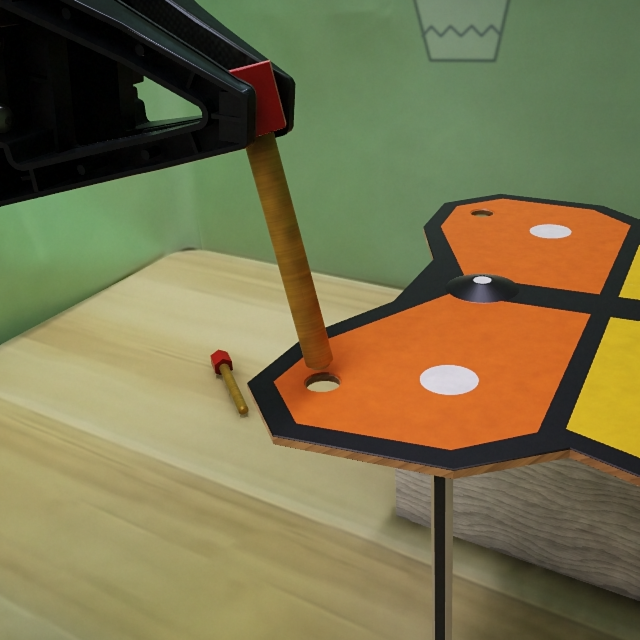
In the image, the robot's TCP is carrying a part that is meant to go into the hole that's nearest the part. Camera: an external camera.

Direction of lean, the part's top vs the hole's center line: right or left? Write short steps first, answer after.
Leading end at [320, 366]
50 mm back along its center line: [274, 194]
If it were straight, that would be at [308, 193]
The difference has a component of 34.7 px left
At about 3.92 px/mm, that's 34.7 / 3.92 = 8.9 mm
Its top leans asin(8.9 / 50) = 10° that way, so its leading end points right
Answer: Left

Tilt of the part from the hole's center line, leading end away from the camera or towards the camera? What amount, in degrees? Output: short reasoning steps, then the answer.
If it were straight, the part would be seen about 60° from end-on
It's seen about 67° from end-on
Its top leans 67 - 60 = 7° away from the camera, so its leading end points towards the camera
Answer: Towards, 7°

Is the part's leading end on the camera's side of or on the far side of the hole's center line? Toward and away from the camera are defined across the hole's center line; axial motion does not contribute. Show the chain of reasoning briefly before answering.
Leading end at [320, 366], hole at [322, 381]
Gap along the axis ≈ 3.8 mm
Pushed straight in, it lands at [321, 377]
Its miss has a component of 4.2 px away from the camera
Scale that way ≈ 1.81 px/mm
Offset = 4.2 / 1.81 = 2.3 mm
Answer: Far side

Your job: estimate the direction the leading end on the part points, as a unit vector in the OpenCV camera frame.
[0.24, 0.91, 0.34]

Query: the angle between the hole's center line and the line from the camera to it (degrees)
59°

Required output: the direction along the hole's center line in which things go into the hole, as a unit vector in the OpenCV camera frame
[0.06, 0.90, 0.44]
